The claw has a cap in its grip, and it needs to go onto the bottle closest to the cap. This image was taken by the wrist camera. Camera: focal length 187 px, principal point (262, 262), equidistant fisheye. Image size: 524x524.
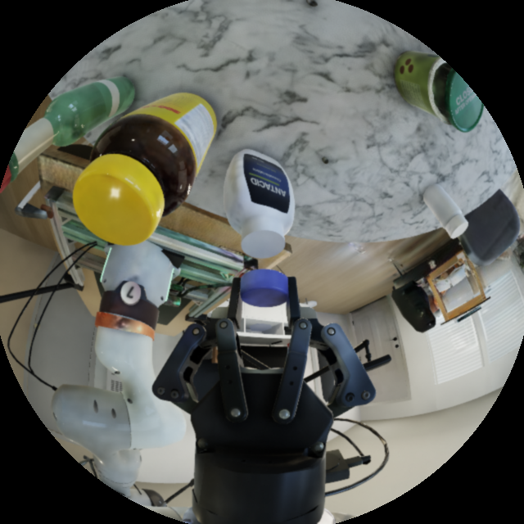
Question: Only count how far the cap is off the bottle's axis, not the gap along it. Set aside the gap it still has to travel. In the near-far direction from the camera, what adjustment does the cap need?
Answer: Move it nearer the camera.
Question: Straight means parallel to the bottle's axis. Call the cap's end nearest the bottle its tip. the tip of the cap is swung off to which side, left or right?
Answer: right
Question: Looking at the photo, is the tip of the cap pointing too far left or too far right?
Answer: It's pointing too far right.
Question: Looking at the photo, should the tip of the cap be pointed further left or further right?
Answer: It should be pointed further left.
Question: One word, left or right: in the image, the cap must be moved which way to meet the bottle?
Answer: right
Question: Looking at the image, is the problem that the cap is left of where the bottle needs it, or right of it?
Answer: It's left of it.
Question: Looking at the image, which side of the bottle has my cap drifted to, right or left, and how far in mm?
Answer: Left, 1.3 mm
